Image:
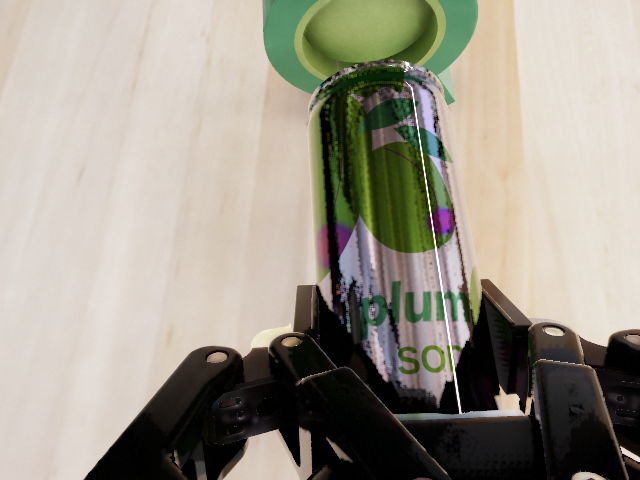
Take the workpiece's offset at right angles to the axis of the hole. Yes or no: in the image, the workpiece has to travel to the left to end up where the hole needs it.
No

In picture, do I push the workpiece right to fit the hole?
Yes

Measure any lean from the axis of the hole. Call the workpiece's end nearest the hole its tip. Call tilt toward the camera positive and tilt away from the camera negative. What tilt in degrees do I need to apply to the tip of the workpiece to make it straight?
+3°

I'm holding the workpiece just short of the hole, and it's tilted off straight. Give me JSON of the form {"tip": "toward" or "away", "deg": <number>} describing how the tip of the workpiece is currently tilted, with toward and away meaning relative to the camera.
{"tip": "away", "deg": 3}

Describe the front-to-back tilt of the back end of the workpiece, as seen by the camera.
Leaning toward the camera
